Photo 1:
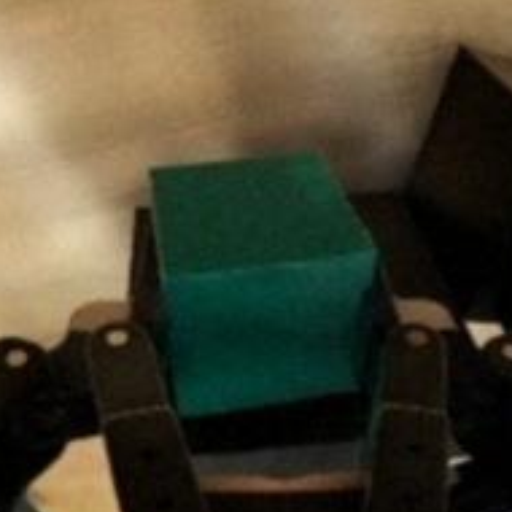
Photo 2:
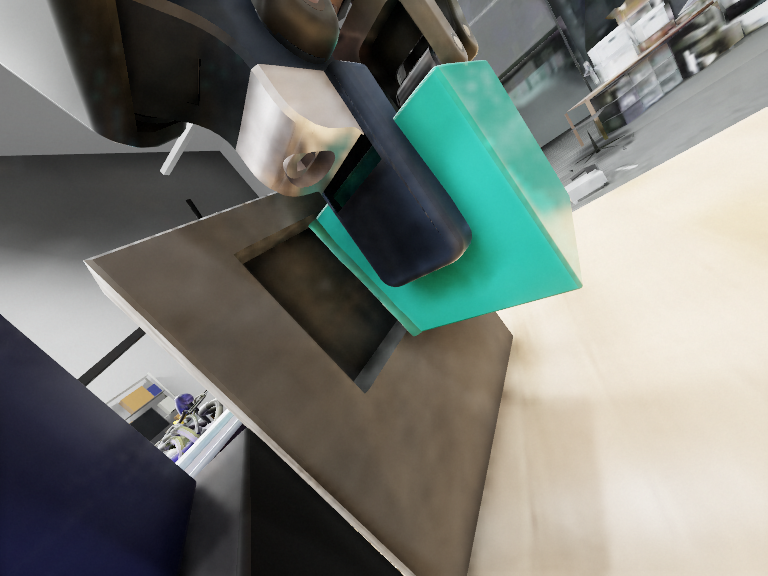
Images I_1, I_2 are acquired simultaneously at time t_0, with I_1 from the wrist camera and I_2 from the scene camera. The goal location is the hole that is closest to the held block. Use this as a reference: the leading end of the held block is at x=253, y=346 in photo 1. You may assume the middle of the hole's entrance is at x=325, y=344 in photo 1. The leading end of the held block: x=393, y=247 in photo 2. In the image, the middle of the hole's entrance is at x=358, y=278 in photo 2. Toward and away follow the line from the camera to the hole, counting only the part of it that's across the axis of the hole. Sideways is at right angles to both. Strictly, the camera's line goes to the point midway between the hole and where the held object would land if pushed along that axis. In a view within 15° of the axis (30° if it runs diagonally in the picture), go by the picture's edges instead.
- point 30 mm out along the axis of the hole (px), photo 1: x=333, y=260
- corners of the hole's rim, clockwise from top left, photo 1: x=233, y=296, x=386, y=283, x=431, y=396, x=247, y=418
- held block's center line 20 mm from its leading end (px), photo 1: x=253, y=291
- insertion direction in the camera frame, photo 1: [0.02, 0.87, 0.50]
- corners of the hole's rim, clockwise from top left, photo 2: x=233, y=253, x=355, y=192, x=431, y=292, x=364, y=396
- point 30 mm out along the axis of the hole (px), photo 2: x=434, y=227
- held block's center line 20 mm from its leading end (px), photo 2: x=437, y=217
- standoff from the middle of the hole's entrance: 0.2 cm
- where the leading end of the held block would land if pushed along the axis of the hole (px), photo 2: x=390, y=249
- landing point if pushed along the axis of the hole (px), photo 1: x=253, y=350
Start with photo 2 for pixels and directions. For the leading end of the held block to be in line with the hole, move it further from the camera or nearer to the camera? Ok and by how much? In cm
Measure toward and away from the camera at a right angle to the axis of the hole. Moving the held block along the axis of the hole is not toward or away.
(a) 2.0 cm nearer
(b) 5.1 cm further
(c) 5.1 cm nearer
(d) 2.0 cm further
a
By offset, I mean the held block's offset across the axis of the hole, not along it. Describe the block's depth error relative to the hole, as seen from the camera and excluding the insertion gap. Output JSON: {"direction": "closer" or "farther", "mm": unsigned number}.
{"direction": "farther", "mm": 20}
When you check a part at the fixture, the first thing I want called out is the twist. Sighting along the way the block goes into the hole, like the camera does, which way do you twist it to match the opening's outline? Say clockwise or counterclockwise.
clockwise
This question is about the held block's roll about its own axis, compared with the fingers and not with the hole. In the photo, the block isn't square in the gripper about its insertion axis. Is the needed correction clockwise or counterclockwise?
Clockwise
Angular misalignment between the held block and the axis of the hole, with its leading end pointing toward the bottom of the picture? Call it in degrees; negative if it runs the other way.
0
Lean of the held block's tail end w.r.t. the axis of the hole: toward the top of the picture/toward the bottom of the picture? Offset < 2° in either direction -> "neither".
neither
